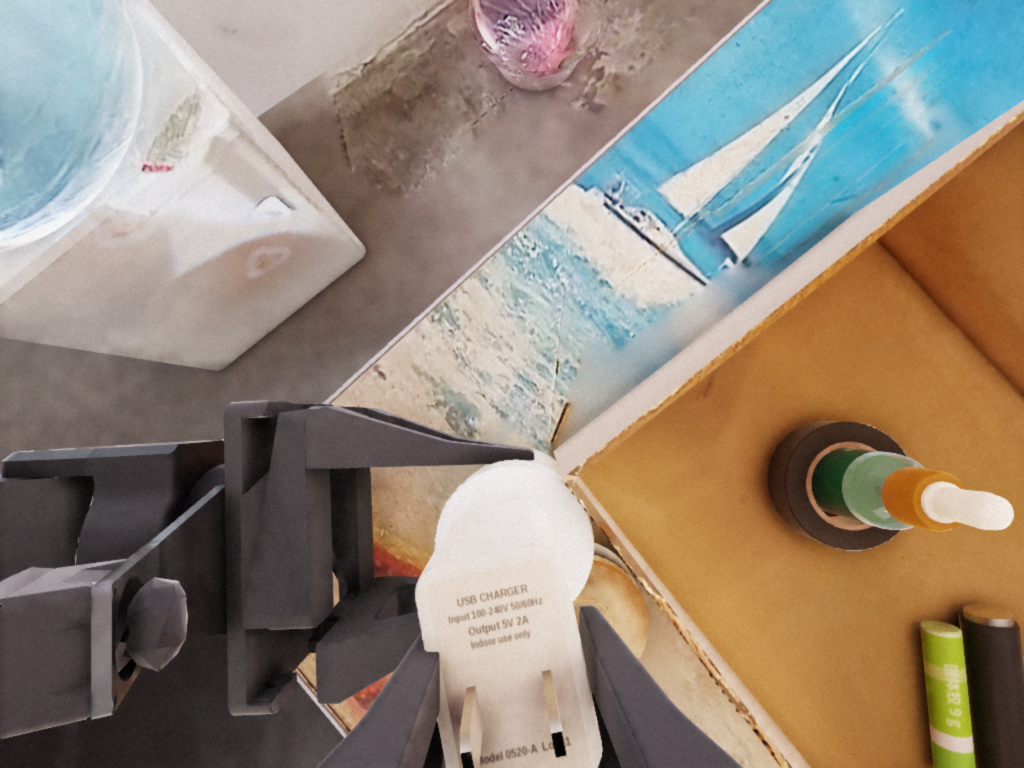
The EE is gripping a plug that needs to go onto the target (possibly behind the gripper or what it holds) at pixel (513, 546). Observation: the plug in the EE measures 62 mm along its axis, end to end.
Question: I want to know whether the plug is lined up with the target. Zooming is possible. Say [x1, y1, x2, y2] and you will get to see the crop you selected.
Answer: [310, 298, 780, 768]
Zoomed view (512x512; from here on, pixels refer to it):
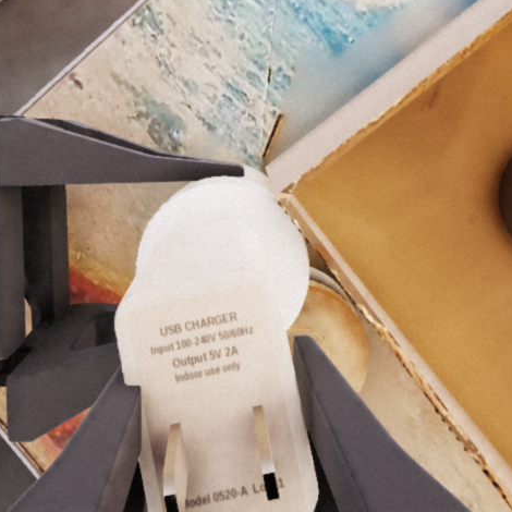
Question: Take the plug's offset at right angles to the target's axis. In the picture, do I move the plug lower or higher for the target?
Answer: Move it higher in the picture.
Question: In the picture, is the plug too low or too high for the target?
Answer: It's too low in the picture.
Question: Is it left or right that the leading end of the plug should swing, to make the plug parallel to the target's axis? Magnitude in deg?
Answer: right, 3.3°
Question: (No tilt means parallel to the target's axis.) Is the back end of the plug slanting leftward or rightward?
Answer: It slants rightward.
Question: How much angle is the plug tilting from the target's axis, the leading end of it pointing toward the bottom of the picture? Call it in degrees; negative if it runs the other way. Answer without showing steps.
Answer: +0.3
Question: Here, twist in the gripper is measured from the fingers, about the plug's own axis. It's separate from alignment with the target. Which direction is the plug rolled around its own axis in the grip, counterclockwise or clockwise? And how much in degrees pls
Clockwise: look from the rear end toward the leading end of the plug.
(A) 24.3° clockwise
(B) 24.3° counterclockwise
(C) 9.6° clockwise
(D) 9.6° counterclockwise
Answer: D
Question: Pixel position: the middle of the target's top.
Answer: (221, 270)
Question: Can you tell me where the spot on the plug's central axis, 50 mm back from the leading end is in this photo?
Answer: (215, 415)
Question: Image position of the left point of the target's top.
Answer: (135, 269)
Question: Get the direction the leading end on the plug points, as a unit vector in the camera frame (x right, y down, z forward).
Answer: [-0.01, 0.08, 1.00]
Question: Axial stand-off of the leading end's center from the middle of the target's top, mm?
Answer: Can't tell exactly from nearly end-on: probably 25 to 42 mm. A look from the side would help.
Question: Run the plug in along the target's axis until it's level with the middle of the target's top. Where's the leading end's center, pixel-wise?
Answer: (220, 278)
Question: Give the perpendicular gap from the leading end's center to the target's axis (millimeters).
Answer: 2.3 mm
